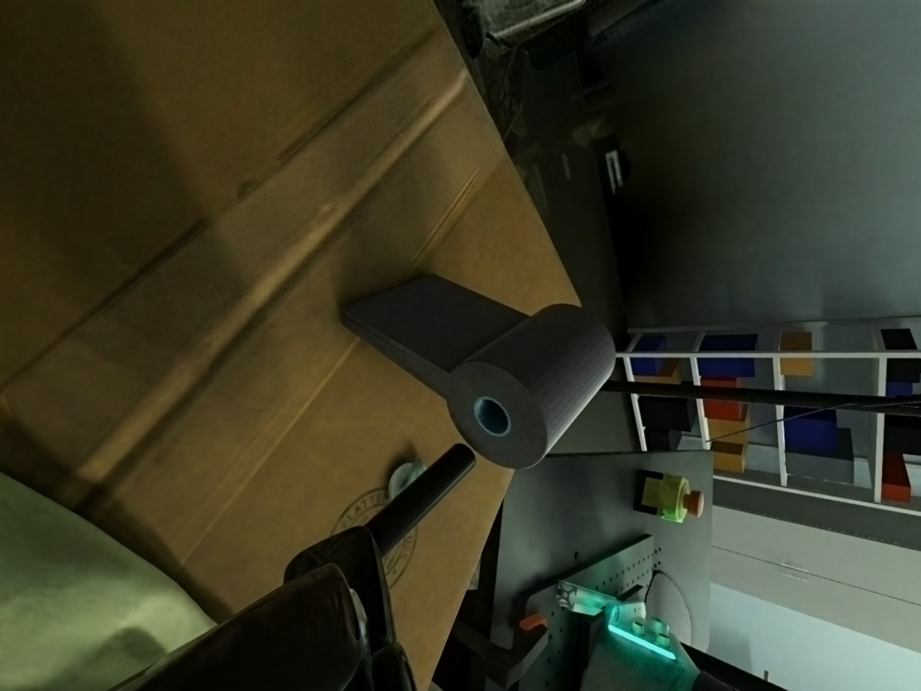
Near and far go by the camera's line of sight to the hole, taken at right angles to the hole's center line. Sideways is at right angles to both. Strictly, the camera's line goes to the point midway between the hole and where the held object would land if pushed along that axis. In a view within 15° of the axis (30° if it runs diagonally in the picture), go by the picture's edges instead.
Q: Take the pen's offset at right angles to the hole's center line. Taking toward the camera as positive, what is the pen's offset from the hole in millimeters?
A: -22.5 mm
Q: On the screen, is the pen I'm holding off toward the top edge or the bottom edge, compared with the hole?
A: bottom
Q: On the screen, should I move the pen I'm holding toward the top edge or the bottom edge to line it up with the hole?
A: top
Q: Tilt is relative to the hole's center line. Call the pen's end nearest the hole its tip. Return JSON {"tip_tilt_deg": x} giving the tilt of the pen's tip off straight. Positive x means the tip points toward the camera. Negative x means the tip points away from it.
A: {"tip_tilt_deg": 3}
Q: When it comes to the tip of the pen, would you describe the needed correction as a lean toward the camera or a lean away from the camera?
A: Away
